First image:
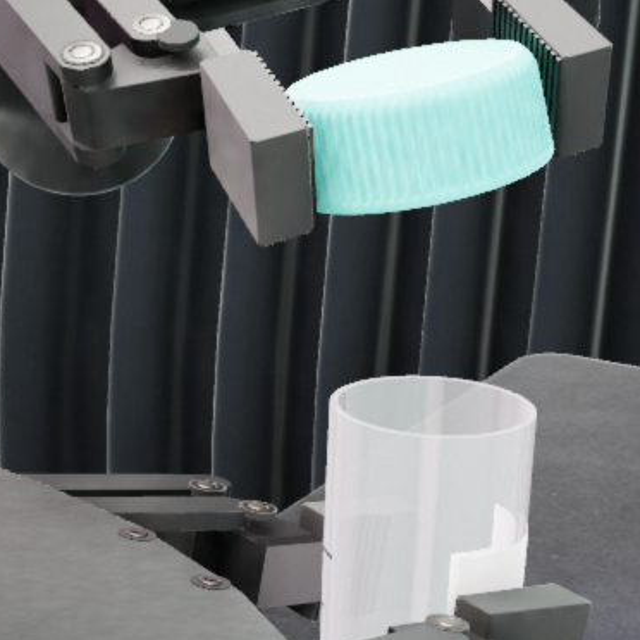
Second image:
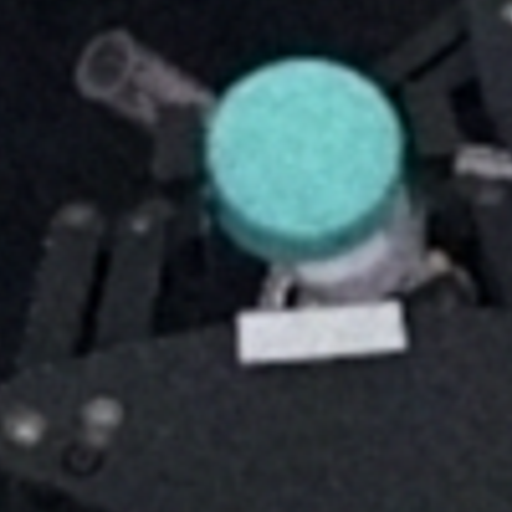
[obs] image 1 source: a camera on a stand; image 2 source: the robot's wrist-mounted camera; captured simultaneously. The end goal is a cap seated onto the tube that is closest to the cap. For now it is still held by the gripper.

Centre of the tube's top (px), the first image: [433, 404]
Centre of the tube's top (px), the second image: [329, 219]
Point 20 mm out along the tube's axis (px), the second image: [304, 186]
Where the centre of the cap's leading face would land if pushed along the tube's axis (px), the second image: [341, 226]
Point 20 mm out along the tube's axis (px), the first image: [442, 259]

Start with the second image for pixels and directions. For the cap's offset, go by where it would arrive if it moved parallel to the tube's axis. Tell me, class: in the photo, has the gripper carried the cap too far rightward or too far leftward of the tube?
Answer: It has carried it too far rightward.
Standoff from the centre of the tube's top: 31.0 mm
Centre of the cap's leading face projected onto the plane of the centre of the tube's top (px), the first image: [411, 401]

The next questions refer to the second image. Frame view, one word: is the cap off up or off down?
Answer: down

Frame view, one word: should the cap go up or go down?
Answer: up
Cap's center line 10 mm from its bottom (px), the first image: [409, 98]
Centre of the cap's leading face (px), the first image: [424, 173]
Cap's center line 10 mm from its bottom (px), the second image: [303, 153]
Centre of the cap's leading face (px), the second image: [303, 173]
